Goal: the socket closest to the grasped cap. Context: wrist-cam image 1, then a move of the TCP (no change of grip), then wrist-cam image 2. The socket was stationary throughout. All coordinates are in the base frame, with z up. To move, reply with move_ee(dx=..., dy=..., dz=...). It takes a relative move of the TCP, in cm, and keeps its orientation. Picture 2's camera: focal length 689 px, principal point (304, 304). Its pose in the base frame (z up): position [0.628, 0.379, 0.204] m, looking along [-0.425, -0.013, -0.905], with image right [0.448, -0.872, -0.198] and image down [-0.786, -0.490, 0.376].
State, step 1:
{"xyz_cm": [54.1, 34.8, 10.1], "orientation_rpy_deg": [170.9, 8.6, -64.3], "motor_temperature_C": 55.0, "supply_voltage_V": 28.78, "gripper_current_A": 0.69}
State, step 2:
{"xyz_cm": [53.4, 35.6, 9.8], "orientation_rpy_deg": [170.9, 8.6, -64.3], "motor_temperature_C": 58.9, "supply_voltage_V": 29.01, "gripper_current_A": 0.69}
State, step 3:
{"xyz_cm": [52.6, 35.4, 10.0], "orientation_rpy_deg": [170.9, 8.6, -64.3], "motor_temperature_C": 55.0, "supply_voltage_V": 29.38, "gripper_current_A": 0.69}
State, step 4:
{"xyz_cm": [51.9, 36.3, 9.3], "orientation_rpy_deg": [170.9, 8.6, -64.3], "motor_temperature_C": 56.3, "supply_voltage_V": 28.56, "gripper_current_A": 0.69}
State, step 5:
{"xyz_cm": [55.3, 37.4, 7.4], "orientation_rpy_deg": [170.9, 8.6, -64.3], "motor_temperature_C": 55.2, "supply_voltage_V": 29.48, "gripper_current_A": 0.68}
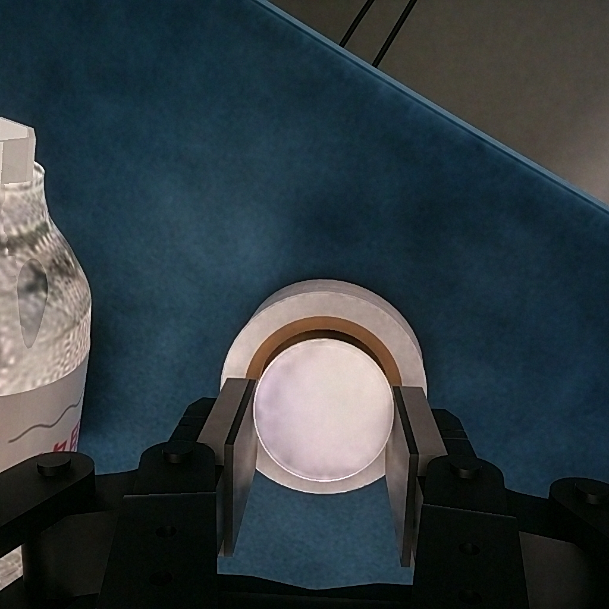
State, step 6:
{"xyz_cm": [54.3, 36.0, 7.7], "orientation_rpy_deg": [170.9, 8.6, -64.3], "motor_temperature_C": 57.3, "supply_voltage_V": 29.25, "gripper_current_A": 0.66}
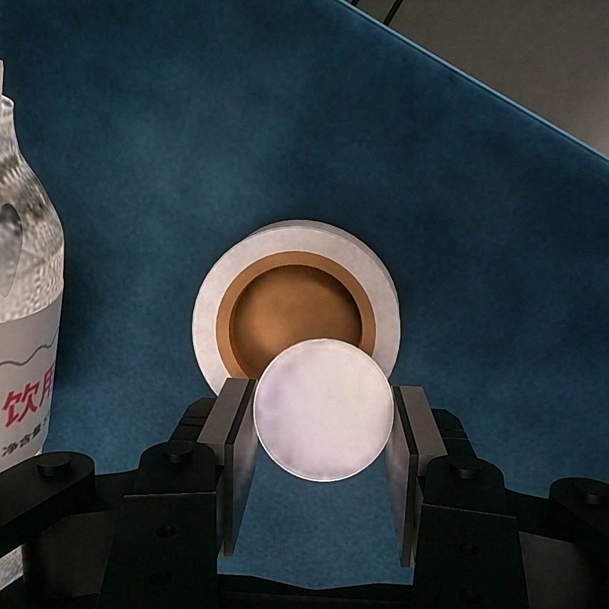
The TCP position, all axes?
[54.3, 36.0, 7.7]
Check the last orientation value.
[170.9, 8.6, -64.3]
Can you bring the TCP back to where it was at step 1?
move_ee(dx=-0.2, dy=-1.2, dz=2.4)
